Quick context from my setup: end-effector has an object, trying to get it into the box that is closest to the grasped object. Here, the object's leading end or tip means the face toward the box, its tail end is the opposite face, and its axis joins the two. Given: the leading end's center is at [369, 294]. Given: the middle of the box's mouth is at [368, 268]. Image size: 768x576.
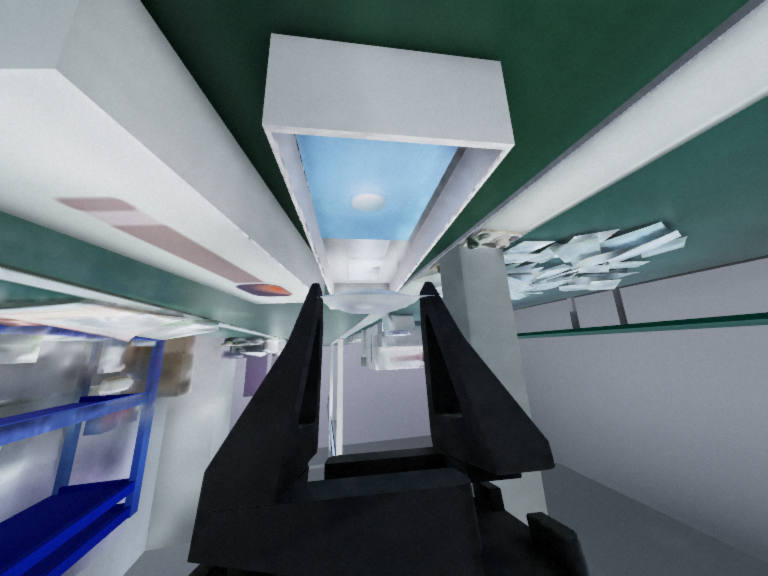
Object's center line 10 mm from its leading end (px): [369, 310]

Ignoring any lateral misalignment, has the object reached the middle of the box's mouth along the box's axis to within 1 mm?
No
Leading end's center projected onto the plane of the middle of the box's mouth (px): [368, 258]
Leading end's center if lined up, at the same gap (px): [369, 300]

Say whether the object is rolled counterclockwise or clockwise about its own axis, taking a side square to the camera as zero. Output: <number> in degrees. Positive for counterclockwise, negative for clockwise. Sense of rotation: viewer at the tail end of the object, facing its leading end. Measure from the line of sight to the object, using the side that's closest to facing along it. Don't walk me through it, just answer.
-2

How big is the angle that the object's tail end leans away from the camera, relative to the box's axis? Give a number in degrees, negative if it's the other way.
4

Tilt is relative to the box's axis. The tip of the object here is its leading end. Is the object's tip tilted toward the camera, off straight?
Yes.

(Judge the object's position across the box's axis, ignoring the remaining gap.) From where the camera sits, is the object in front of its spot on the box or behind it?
in front

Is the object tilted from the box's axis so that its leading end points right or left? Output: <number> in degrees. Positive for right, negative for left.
1
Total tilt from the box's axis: 4 degrees
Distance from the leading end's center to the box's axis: 21.1 mm
